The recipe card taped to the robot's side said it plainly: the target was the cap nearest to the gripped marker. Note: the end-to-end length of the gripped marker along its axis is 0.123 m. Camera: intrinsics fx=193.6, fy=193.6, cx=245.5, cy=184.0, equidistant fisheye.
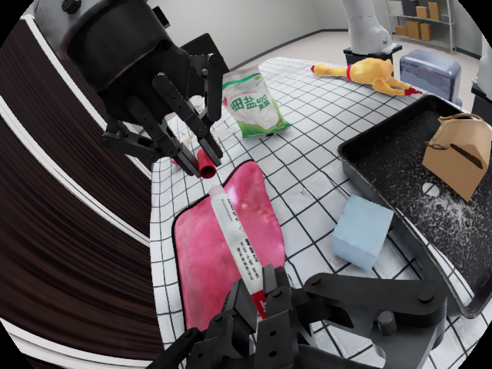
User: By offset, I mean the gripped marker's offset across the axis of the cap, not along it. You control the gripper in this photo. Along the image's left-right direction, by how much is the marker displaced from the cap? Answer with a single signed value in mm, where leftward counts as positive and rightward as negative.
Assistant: -1.7 mm
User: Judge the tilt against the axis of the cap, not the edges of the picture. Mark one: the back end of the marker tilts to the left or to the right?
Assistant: right
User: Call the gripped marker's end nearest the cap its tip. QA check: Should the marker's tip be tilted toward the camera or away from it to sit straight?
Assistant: The tip should be tilted 14° away from the camera.
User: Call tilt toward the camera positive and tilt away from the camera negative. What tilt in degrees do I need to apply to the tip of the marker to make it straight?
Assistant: -14°
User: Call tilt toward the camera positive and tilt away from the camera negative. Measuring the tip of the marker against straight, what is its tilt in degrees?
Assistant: +14°
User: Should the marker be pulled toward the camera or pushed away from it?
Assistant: pushed
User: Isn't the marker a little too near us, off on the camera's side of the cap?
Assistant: Yes
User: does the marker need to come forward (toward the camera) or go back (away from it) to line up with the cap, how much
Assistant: back, 4.0 mm
